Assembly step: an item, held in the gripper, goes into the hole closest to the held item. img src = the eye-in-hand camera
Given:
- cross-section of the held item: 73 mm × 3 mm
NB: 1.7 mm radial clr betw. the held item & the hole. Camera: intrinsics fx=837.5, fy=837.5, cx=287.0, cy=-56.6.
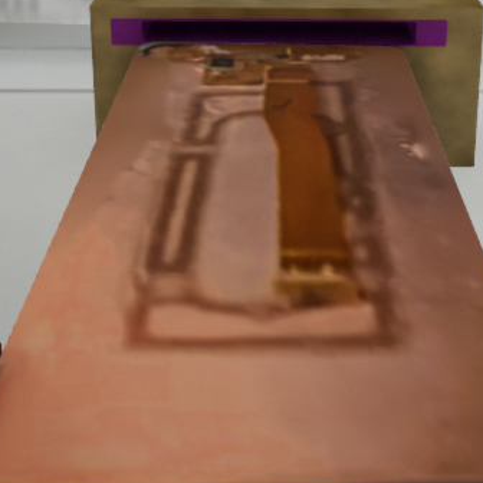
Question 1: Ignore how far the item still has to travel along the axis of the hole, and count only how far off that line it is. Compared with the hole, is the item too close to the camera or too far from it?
Too far
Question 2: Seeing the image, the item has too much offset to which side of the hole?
The left
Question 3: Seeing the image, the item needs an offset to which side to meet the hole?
The right
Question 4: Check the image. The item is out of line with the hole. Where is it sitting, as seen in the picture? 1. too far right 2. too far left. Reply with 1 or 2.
2
